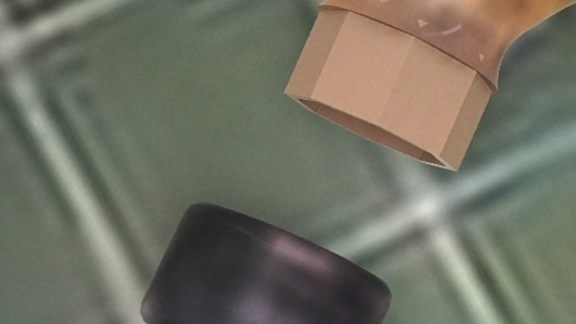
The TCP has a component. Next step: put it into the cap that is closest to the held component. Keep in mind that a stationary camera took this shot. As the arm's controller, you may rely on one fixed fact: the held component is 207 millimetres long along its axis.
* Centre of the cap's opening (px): (293, 244)
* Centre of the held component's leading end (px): (371, 133)
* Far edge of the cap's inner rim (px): (291, 252)
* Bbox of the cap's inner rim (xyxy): [201, 202, 383, 285]
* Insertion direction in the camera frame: [-0.39, 0.91, -0.11]
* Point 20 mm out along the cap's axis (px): (354, 109)
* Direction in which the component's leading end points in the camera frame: [-0.41, 0.91, -0.02]
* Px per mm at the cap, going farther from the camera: 0.6
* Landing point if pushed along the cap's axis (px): (317, 252)
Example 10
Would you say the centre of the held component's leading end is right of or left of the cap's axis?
Right
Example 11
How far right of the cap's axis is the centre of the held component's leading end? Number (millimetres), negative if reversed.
3.3
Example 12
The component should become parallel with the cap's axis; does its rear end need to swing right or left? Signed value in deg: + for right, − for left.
0
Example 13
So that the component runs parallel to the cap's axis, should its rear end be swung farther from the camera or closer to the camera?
Farther
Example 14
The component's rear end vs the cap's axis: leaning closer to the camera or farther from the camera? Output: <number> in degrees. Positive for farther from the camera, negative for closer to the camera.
-5
